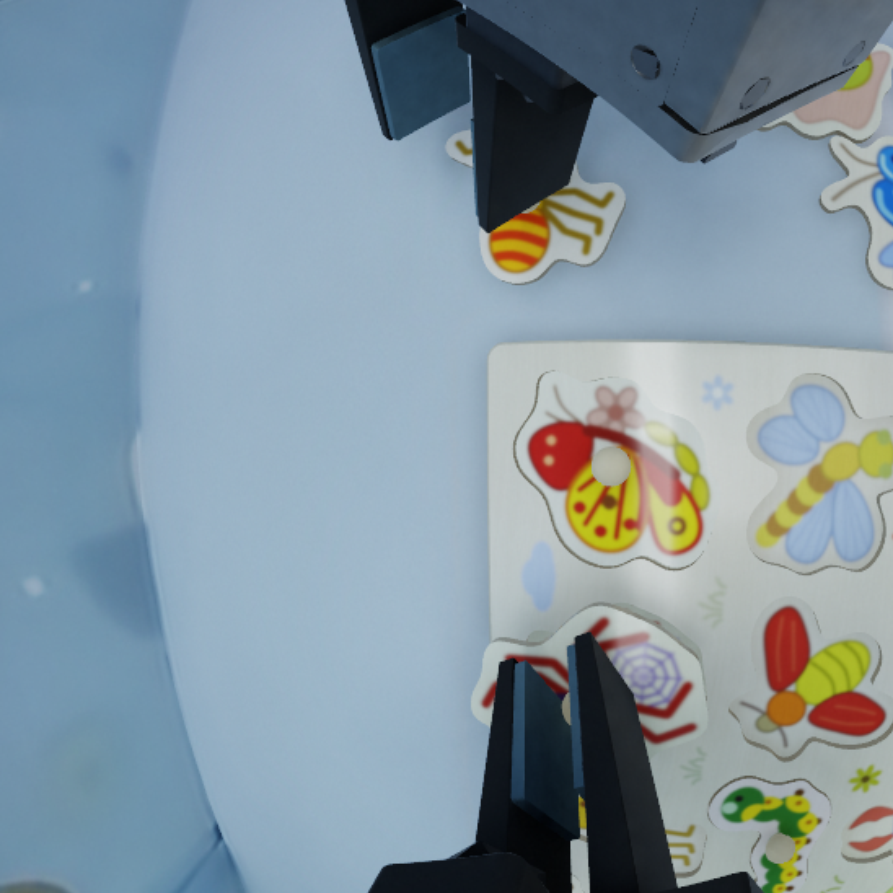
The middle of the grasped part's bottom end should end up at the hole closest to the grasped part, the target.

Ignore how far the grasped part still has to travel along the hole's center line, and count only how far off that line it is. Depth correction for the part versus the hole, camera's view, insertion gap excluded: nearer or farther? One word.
farther
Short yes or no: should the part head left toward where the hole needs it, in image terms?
No
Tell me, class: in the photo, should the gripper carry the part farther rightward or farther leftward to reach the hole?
It should carry it farther rightward.
